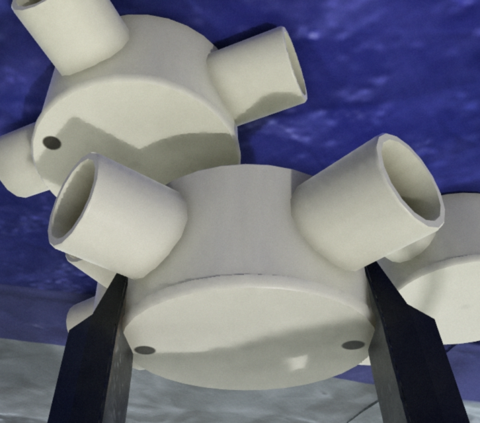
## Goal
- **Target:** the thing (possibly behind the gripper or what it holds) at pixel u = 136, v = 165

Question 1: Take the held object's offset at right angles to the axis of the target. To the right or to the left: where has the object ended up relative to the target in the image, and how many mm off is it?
To the right, 33.4 mm
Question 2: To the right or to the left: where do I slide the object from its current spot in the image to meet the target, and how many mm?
To the left, 33.4 mm
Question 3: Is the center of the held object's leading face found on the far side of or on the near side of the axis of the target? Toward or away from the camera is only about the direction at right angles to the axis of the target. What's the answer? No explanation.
Far side
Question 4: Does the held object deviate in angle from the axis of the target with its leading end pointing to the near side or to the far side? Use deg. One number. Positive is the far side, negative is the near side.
-5
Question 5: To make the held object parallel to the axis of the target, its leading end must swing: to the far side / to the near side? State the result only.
Far side
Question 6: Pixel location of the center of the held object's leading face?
(243, 232)
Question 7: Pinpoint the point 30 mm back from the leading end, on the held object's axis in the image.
(246, 326)
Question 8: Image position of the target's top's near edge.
(131, 78)
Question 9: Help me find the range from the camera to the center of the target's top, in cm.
18.7 cm
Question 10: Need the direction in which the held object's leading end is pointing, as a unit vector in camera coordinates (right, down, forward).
[0.03, -0.81, 0.59]
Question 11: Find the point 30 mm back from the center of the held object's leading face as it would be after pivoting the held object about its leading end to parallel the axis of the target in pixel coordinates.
(246, 321)
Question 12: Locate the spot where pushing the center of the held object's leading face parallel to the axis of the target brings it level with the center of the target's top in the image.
(240, 175)
